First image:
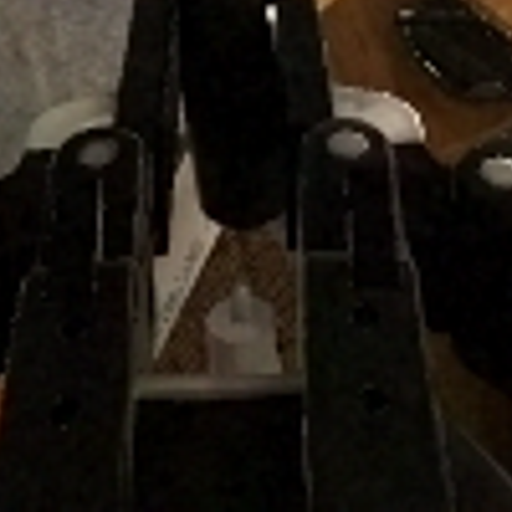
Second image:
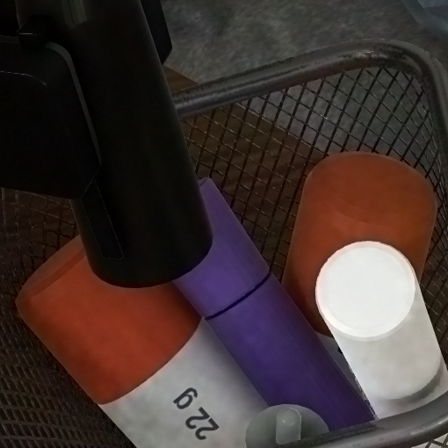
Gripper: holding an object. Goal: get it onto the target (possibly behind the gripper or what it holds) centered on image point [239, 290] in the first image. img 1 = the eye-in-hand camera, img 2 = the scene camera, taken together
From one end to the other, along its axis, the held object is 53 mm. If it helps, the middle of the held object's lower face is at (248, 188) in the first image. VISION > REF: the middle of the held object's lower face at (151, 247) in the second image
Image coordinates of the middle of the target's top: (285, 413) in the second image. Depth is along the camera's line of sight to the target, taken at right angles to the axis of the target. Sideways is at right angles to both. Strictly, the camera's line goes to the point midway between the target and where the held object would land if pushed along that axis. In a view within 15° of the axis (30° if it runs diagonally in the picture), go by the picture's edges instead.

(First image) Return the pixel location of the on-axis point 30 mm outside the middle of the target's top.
(240, 190)
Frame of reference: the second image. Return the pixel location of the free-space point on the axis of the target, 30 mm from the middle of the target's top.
(224, 290)
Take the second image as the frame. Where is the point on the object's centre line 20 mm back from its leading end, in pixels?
(116, 135)
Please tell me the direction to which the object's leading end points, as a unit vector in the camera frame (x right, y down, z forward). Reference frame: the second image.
[0.13, 0.72, 0.68]
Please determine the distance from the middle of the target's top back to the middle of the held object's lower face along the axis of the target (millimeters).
40
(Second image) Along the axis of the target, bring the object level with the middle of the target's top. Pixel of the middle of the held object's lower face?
(240, 415)
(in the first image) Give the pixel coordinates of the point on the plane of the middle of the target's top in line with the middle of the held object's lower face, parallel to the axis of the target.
(245, 326)
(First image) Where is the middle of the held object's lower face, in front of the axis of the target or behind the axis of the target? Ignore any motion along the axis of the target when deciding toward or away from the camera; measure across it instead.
In front
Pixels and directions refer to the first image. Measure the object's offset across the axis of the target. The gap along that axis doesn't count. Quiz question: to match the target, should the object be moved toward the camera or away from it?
Away from it
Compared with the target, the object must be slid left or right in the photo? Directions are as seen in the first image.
Left
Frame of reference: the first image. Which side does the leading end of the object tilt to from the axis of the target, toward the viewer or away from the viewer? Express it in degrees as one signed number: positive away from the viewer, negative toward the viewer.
-5
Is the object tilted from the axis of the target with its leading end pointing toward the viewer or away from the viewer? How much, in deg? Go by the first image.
5 degrees toward
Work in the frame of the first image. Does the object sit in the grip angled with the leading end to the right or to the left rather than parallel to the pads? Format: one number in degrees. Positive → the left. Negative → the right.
-6
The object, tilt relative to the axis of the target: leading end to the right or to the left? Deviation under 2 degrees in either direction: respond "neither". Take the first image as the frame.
Right
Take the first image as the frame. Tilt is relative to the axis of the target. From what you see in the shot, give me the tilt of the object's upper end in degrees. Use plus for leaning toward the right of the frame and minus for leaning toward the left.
-8°
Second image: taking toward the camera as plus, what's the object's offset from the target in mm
-4 mm
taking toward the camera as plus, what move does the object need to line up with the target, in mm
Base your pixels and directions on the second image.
+4 mm
